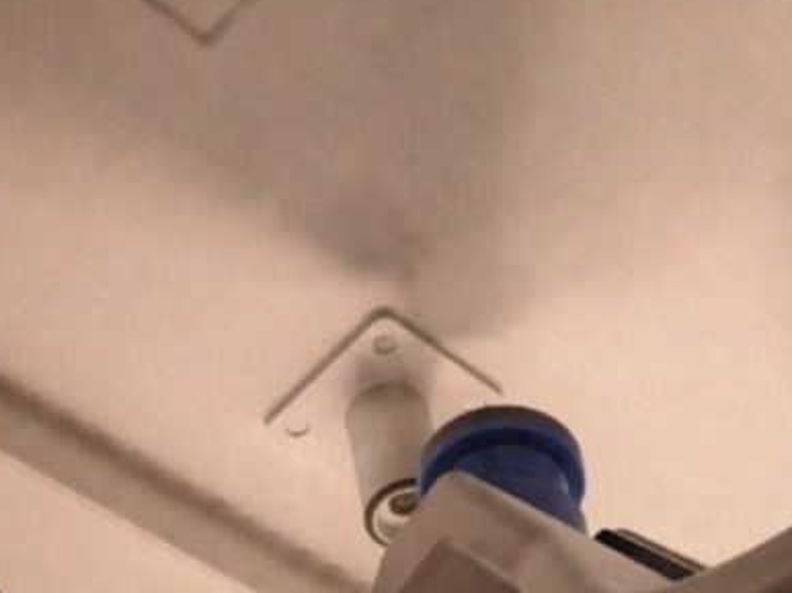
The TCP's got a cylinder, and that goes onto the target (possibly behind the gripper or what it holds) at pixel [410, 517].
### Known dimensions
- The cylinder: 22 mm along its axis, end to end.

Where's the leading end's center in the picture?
(499, 467)
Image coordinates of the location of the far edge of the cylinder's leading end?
(514, 528)
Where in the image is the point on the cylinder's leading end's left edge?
(418, 483)
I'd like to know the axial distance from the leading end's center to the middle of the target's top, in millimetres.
2.8 mm
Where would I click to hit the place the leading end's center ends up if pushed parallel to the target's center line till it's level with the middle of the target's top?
(493, 448)
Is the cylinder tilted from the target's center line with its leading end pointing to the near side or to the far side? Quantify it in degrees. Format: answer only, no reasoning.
Far side, 1.5 degrees
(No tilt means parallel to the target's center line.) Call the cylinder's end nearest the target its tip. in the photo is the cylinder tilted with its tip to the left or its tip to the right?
right
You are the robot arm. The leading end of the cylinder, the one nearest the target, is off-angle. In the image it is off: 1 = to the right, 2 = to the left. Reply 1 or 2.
1
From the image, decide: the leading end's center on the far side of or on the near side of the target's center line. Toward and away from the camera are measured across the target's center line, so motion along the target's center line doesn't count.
Near side
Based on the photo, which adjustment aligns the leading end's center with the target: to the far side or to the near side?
Far side
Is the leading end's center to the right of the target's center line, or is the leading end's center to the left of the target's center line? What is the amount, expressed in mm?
Right, 8.8 mm
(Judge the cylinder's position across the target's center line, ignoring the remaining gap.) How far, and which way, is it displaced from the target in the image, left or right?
8.8 mm right
